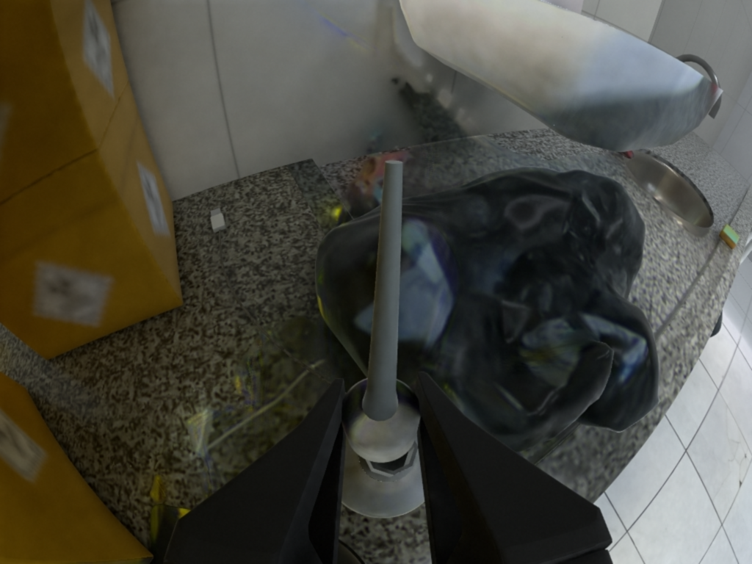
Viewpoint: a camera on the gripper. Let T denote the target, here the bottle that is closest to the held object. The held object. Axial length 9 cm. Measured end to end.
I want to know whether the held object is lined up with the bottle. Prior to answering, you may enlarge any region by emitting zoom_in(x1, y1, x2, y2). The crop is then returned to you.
zoom_in(280, 320, 460, 500)
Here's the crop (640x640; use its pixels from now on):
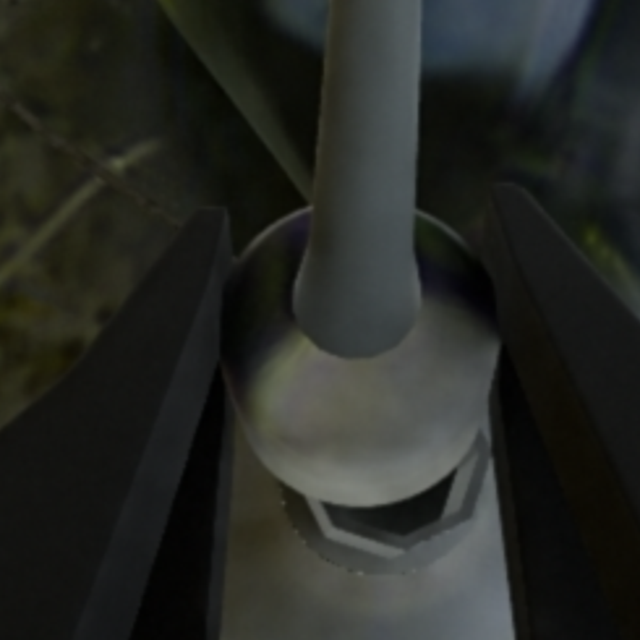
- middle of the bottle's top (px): (397,458)
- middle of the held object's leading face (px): (361,387)
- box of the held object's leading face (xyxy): [236, 276, 485, 506]
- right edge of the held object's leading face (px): (486,383)
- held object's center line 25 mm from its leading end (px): (356,292)
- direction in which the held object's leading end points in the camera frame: [0.03, 0.69, 0.73]
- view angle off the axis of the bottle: 10 deg
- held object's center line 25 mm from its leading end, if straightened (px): (385,326)
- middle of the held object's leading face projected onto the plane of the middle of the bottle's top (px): (355,401)
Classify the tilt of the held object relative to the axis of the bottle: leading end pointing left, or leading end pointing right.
right
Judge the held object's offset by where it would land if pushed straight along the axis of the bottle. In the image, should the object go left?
No
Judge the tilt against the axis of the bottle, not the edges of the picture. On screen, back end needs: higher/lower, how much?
Lower, 7°
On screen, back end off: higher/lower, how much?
Higher, 7°
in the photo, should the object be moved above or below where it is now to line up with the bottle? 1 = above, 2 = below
2
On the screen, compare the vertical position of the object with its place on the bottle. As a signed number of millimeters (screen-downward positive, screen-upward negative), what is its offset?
-6.3 mm
